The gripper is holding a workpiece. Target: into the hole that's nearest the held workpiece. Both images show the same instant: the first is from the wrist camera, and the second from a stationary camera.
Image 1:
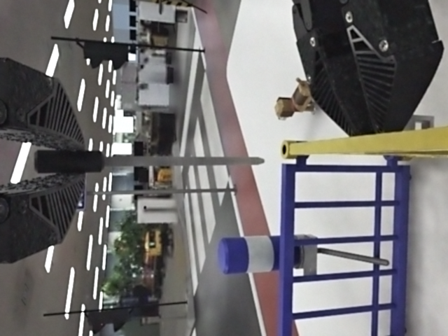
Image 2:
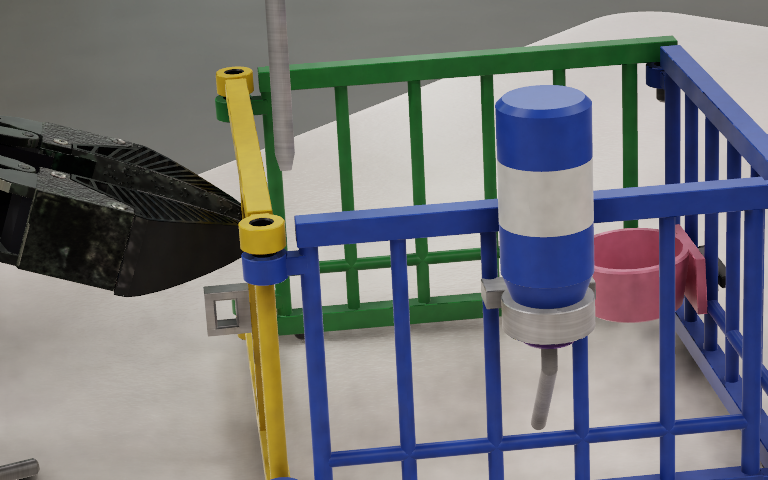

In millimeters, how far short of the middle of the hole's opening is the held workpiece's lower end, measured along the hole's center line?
15.9 mm
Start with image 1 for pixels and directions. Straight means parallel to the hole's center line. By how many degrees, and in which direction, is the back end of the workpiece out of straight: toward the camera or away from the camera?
12°, toward the camera
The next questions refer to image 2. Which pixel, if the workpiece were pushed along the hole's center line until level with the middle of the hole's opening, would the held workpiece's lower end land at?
(289, 219)
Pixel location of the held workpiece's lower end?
(286, 170)
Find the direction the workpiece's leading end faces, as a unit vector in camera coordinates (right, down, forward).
[0.06, 0.99, 0.15]
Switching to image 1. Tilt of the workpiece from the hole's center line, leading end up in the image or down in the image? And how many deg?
Up, 1°
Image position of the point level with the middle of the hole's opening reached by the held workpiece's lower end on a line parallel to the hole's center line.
(283, 161)
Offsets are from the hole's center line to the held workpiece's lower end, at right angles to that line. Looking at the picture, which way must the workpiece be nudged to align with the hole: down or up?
Up
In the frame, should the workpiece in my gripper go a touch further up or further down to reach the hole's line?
up
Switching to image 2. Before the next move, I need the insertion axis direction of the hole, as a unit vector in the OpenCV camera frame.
[0.05, 0.93, 0.36]
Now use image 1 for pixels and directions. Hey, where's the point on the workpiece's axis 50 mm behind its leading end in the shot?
(199, 161)
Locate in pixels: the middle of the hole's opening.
(284, 149)
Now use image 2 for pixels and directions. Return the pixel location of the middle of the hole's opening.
(261, 222)
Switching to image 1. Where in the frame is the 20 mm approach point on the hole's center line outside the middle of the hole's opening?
(258, 149)
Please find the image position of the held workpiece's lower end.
(263, 160)
